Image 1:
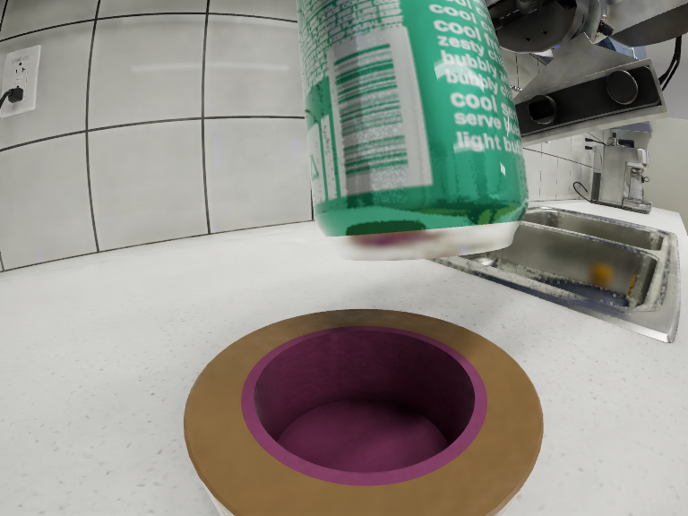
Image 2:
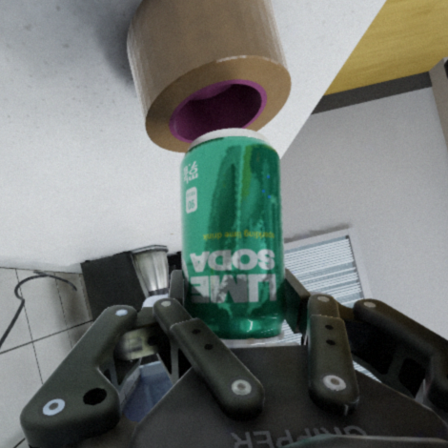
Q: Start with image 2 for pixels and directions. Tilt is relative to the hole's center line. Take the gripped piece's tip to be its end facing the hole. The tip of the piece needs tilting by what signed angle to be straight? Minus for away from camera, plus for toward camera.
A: +4°
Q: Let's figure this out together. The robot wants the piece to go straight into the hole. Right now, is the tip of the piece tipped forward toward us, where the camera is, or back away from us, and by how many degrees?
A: Back away from us, 4 degrees.
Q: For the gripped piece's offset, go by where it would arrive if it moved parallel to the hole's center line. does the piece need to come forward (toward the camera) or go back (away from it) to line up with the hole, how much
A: back, 21.8 mm
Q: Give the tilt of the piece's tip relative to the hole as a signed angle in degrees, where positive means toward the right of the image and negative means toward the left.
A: +11°
